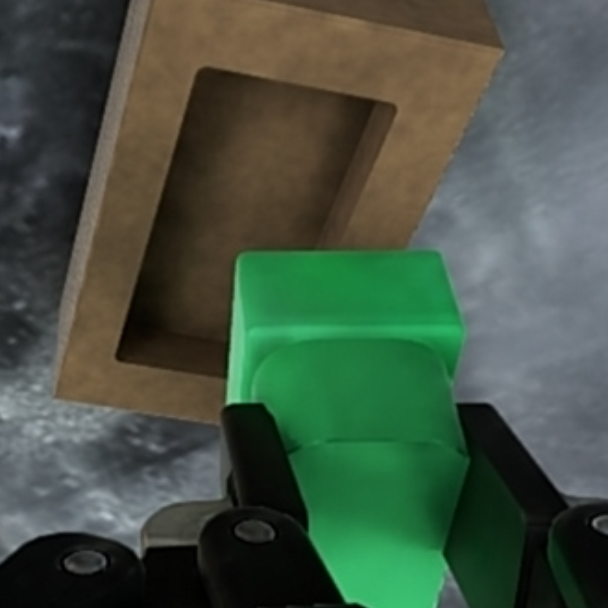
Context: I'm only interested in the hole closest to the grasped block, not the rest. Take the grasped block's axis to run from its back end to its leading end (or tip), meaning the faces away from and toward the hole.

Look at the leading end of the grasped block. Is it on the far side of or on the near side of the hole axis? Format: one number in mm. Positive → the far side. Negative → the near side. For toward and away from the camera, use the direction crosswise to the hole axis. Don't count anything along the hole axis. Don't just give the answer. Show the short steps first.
Leading end at (318, 397), hole at (242, 245)
Gap along the axis ≈ 19.9 mm
Pushed straight in, it lands at (307, 319)
Its miss has a component of 81.2 px to the far side
Scale that way ≈ 4.26 px/mm
Offset = 81.2 / 4.26 = 19.1 mm
Answer: 19.1
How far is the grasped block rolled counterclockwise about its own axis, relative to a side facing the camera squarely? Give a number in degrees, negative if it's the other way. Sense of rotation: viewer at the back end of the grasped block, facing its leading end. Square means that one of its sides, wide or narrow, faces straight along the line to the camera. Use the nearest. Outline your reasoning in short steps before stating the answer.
Across its leading end, its midline runs from (226, 398) to (410, 396)
Square to the camera, that would run from (227, 412) to (411, 382)
So it's rolled about 13° clockwise
Answer: -13
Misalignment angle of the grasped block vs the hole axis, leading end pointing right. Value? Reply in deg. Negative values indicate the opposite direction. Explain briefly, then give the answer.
Leading end at (318, 397)
30 mm back along its center line: (341, 534)
If it were straight, that would be at (338, 537)
The difference has a component of 2.8 px right
At about 6.6 px/mm, that's 2.8 / 6.6 = 0.4 mm
Its back end leans asin(0.4 / 30) = 1° that way, so its leading end points left
Answer: -1
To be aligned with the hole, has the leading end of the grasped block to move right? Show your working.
Leading end at (318, 397), hole at (242, 245)
Gap along the axis ≈ 19.9 mm
Pushed straight in, it lands at (307, 319)
Its miss has a component of 55.6 px right
Scale that way ≈ 5.68 px/mm
Offset = 55.6 / 5.68 = 9.8 mm
Answer: No
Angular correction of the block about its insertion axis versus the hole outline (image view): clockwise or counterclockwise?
clockwise
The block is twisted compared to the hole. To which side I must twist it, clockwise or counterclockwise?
Clockwise
